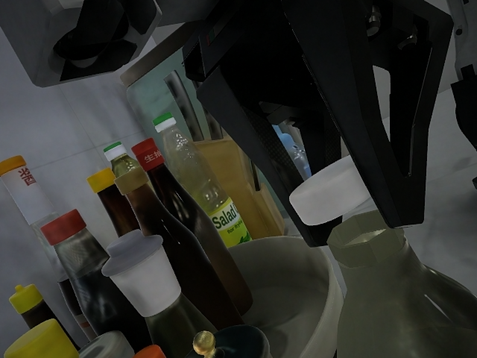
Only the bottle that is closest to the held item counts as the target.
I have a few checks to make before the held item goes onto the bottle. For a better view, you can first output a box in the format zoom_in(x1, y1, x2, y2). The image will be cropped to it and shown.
zoom_in(280, 130, 430, 280)
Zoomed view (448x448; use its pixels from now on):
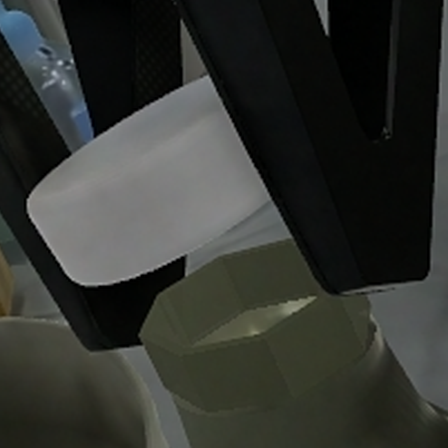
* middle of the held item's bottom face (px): (188, 215)
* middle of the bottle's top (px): (240, 293)
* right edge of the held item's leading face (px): (311, 145)
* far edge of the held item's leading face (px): (177, 186)
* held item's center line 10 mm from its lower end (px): (142, 143)
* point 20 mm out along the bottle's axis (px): (171, 148)
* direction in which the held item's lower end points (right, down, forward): [0.55, 0.84, 0.04]
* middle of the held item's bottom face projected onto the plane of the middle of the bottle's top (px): (231, 305)
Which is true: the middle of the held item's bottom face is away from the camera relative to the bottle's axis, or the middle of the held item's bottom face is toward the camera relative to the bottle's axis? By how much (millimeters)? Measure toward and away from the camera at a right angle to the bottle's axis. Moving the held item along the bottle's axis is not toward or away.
2.2 mm toward
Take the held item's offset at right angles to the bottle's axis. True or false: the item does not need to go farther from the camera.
False
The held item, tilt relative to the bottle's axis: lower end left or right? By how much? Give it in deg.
7 degrees right
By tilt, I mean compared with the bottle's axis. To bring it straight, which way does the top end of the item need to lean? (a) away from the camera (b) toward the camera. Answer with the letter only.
b
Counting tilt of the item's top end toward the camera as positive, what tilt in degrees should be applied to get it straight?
6°
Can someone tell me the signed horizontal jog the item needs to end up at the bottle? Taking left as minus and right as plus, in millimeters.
+1.5 mm
